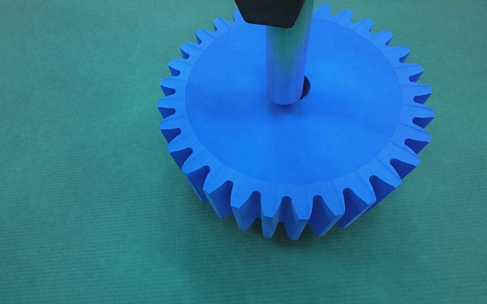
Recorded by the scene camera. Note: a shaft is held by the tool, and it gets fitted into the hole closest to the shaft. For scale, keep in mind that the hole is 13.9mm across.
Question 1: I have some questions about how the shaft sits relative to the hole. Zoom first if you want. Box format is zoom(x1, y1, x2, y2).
zoom(180, 0, 360, 180)
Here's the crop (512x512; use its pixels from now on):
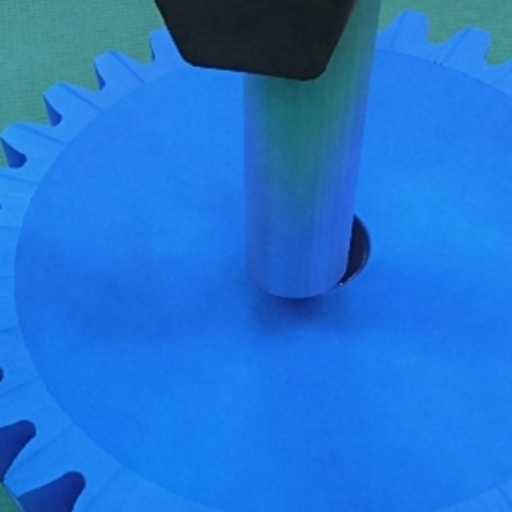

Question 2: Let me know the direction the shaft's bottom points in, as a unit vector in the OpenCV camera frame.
[0.07, 0.58, 0.81]

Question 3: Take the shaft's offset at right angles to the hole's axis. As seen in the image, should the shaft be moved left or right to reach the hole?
Right

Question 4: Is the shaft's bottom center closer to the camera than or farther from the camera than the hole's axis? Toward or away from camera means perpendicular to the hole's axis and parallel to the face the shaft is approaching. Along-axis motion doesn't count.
closer

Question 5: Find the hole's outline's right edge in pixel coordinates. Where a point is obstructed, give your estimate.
x=367, y=247

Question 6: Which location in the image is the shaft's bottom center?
x=295, y=264

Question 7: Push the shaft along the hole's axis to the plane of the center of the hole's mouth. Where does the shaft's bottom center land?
x=293, y=285

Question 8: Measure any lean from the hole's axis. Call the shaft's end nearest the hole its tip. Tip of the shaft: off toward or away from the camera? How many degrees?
Toward, 8°

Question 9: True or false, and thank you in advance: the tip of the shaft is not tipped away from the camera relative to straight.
True

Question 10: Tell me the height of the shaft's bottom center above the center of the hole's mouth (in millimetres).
4.1 mm

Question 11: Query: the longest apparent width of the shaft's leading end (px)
102 px

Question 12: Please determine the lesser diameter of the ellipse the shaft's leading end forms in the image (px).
70 px

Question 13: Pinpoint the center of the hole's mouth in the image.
x=311, y=243
